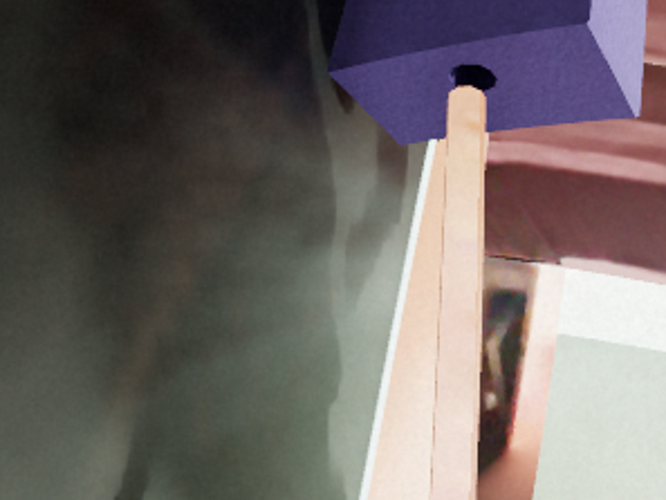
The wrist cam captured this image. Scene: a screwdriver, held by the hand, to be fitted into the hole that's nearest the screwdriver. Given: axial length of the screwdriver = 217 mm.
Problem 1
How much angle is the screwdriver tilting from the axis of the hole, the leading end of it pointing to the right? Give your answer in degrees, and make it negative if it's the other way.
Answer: -8
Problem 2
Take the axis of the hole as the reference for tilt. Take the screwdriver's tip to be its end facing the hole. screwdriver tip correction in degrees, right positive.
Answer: 8
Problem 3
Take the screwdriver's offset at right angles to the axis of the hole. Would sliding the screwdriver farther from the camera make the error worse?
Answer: No
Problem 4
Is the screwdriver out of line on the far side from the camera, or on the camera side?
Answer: On the camera side, 3.5 mm.
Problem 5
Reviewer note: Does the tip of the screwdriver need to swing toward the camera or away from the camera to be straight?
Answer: The tip needs to swing 9° toward the camera.
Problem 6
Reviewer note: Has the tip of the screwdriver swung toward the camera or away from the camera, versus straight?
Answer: The tip has swung 9° away from the camera.
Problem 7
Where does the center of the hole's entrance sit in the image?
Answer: [472, 78]
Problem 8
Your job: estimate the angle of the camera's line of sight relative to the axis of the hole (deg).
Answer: 53 degrees
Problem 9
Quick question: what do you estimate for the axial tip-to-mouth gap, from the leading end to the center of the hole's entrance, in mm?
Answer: 7.0 mm
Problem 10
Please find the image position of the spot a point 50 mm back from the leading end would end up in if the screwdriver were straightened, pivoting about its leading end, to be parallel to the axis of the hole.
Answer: [414, 383]
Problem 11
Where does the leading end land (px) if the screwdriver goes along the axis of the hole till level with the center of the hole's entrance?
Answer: [472, 65]
